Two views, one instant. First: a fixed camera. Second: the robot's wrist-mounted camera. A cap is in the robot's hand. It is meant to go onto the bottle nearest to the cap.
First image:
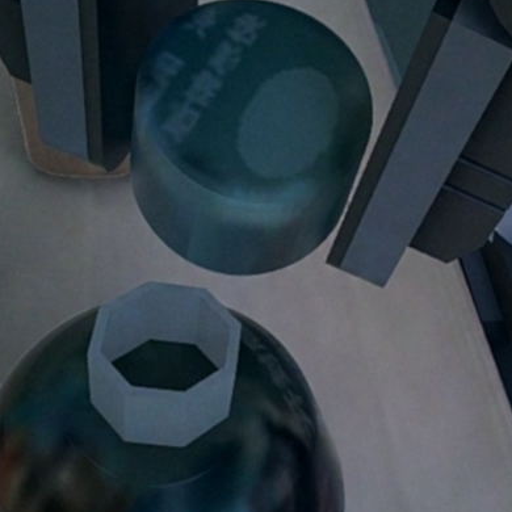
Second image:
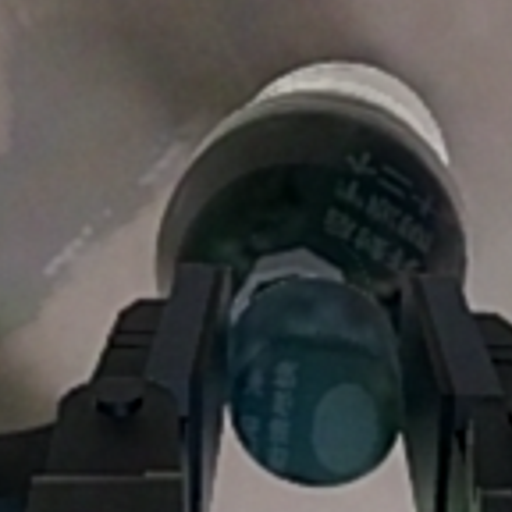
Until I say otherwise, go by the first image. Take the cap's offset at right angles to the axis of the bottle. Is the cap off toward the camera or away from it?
away

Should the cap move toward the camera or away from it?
toward

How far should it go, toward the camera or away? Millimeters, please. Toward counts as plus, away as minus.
+2.3 mm

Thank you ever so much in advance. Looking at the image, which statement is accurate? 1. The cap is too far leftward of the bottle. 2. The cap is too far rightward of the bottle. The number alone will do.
2

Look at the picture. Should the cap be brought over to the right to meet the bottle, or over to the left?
left

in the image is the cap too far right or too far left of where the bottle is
too far right

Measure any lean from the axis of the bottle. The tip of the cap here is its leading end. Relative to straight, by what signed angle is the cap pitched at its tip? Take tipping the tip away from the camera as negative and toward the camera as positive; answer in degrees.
-15°

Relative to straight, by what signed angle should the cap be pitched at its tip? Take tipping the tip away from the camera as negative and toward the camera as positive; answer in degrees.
+15°
